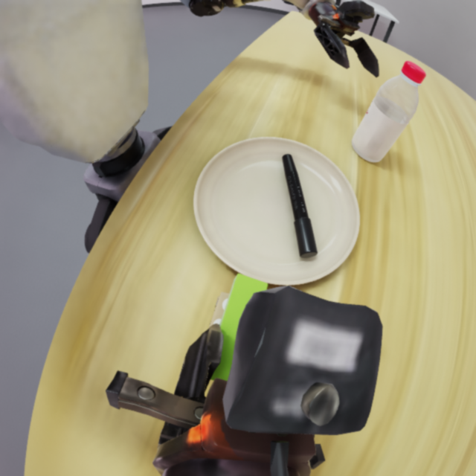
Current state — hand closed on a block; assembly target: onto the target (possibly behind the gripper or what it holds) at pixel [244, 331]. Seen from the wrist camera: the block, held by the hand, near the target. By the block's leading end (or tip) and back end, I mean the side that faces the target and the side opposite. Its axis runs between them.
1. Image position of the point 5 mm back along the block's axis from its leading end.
[236, 329]

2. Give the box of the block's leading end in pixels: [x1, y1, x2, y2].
[202, 278, 263, 384]

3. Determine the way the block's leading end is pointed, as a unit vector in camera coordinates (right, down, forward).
[-0.20, 0.44, 0.88]

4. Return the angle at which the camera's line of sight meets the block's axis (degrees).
12 deg

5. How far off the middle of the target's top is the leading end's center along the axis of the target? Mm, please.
Can't tell exactly from nearly end-on: probably 10 to 29 mm. A side view would settle it.

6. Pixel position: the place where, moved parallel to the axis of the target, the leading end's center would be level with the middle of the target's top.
[233, 330]

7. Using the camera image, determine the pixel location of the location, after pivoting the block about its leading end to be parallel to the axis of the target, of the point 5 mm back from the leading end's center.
[234, 330]

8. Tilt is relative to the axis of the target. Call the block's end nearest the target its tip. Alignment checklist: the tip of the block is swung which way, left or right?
left
